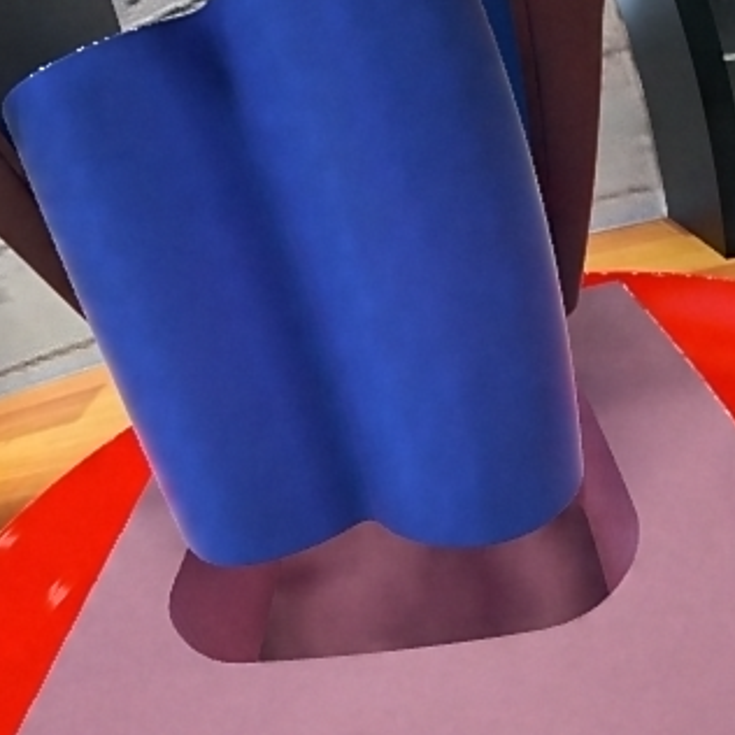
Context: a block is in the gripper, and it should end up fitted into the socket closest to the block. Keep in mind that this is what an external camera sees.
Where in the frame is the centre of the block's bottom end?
(386, 442)
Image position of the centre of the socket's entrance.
(393, 477)
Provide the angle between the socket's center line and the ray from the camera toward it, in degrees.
54.2°
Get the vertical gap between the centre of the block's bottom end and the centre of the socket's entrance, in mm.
2.8 mm
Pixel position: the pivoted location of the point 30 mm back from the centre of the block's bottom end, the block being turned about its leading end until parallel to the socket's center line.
(277, 134)
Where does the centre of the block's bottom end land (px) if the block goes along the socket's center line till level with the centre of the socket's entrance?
(392, 464)
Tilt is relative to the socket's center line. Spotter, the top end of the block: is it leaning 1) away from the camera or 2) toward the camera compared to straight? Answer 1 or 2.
1
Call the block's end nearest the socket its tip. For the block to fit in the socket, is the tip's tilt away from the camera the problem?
No
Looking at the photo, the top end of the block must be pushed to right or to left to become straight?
left
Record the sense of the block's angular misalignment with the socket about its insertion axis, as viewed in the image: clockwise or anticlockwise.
clockwise
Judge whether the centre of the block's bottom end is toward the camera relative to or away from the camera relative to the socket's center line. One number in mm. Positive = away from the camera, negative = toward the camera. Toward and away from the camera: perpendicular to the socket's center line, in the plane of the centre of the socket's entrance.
+2.1
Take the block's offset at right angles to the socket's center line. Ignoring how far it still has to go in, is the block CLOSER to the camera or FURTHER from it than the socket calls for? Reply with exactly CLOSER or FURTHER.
FURTHER
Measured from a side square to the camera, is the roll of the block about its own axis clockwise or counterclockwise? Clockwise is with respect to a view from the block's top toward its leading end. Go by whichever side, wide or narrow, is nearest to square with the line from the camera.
clockwise
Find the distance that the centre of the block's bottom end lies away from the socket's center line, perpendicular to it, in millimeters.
2.1 mm
